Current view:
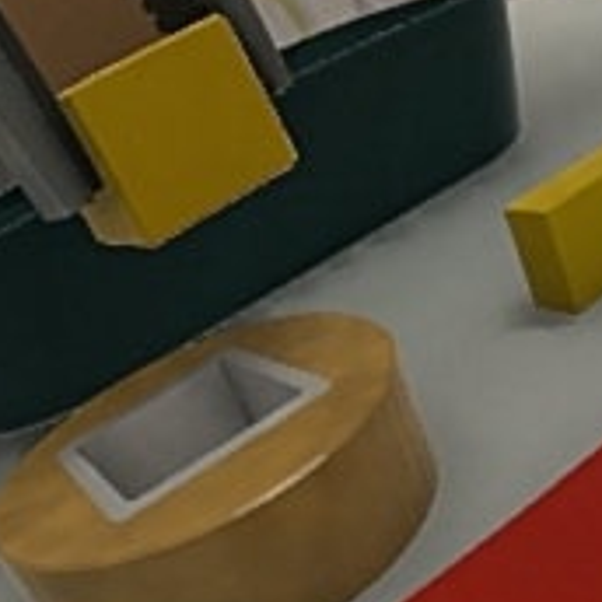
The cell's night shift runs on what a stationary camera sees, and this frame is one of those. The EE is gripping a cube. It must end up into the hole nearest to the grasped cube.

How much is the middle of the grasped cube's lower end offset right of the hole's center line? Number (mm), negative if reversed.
18.1
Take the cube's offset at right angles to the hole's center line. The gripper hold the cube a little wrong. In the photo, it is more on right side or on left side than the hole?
Right side
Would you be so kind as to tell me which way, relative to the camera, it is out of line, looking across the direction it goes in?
Away from the camera
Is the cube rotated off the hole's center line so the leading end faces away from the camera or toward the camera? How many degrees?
0°
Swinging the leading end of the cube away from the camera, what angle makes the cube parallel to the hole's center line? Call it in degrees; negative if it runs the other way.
0
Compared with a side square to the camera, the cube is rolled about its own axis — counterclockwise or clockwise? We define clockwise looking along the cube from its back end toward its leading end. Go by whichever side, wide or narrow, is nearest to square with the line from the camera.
Counterclockwise
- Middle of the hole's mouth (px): [181, 422]
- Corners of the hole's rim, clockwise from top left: [74, 448], [221, 357], [306, 391], [129, 504]
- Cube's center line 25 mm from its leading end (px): [123, 74]
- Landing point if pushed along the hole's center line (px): [264, 349]
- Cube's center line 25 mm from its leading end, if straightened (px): [126, 72]
